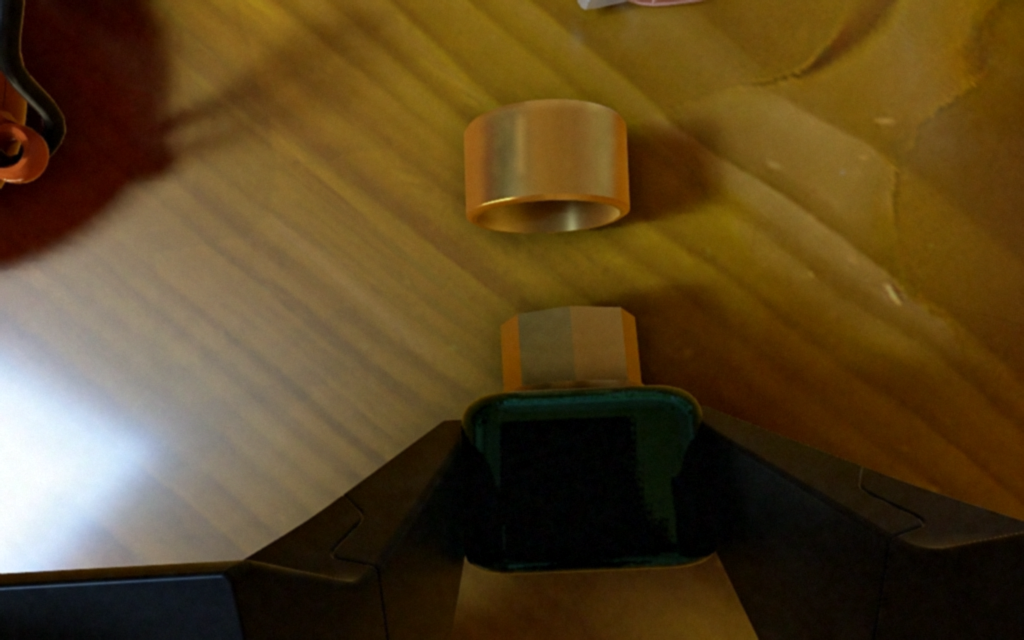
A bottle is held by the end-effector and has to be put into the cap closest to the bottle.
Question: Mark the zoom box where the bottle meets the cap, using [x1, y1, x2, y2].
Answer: [330, 20, 880, 570]
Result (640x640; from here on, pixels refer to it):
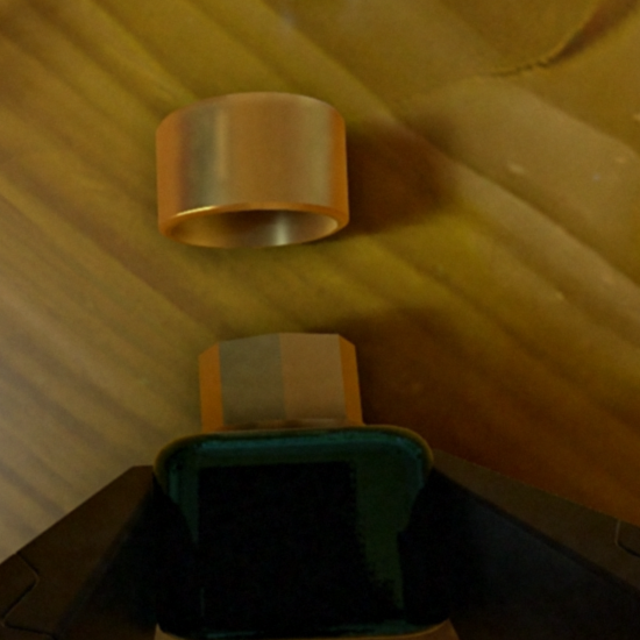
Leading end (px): (276, 348)
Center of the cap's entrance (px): (253, 230)
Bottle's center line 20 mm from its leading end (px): (284, 472)
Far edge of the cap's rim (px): (254, 247)
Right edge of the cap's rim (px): (337, 226)
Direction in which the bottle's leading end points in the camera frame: [-0.04, -0.97, 0.24]
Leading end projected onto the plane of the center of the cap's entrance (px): (271, 233)
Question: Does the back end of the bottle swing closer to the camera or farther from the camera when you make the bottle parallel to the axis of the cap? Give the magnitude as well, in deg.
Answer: 11 degrees farther
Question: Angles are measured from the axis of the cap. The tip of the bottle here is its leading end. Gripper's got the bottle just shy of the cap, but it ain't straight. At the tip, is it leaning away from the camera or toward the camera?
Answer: Away
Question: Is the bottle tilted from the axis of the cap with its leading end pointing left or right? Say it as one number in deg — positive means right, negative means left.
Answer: -1
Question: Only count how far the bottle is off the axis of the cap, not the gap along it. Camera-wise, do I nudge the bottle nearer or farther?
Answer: nearer
